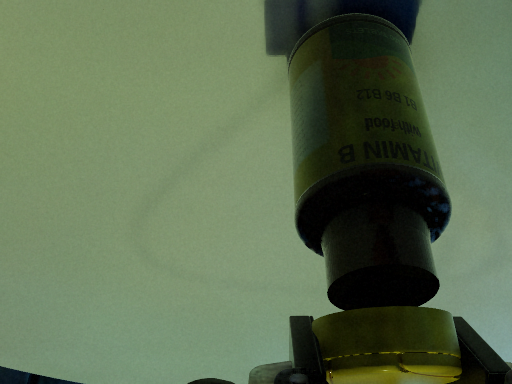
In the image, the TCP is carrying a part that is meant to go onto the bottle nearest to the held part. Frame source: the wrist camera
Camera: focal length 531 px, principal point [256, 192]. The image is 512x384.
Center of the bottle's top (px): [382, 291]
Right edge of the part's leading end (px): [452, 317]
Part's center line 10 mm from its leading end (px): [384, 357]
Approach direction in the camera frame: [0.01, -0.79, 0.61]
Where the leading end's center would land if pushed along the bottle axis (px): [376, 295]
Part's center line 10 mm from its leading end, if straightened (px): [385, 355]
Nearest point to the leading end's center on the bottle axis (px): [386, 317]
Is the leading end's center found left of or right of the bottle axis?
Left
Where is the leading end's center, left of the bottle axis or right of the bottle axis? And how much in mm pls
1.8 mm left
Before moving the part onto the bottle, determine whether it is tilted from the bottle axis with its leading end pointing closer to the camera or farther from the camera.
Closer
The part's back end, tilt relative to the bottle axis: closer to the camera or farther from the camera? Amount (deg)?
12.7 deg farther
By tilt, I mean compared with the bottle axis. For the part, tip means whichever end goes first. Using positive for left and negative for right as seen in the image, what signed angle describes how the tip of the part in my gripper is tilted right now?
-1.9°
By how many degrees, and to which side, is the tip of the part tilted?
1.9° to the right
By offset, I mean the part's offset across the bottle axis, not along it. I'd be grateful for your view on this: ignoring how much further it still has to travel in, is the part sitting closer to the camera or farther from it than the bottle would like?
farther
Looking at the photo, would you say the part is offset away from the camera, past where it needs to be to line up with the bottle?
Yes
